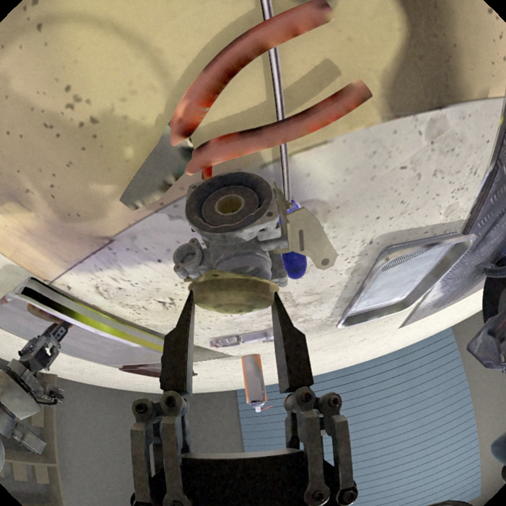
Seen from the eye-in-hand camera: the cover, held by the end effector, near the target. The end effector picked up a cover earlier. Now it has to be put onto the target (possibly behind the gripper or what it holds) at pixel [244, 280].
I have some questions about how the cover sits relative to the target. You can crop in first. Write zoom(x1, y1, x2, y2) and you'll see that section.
zoom(150, 200, 300, 350)
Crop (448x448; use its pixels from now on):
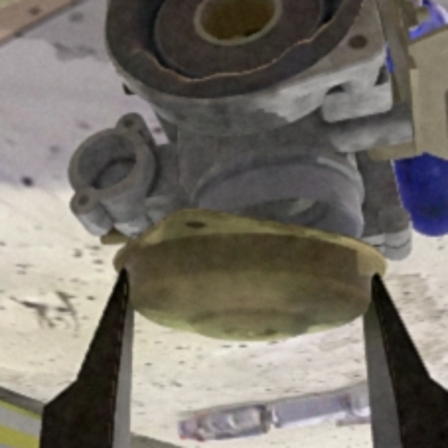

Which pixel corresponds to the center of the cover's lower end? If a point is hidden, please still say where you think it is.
(250, 270)

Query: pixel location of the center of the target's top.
(282, 239)

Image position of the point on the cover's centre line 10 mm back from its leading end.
(249, 321)

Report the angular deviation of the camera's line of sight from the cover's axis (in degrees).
73°

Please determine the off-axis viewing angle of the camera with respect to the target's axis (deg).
61°

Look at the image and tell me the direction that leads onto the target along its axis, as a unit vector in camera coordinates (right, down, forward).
[-0.13, -0.81, 0.57]

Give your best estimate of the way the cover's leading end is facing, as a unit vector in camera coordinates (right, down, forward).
[-0.02, -0.90, 0.44]

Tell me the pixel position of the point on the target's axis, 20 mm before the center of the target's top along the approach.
(294, 329)

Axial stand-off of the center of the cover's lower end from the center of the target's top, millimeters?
10 mm

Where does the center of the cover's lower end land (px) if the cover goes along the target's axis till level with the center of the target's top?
(246, 227)

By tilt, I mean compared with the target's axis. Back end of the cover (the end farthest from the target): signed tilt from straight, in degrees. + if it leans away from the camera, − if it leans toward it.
10°

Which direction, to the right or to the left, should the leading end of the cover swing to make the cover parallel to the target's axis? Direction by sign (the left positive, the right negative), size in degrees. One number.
+6

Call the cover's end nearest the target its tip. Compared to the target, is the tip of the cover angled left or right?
Right.

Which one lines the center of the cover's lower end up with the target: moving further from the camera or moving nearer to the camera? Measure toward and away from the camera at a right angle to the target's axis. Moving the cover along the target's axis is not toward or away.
further

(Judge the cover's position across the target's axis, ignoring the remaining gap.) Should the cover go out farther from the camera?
Yes
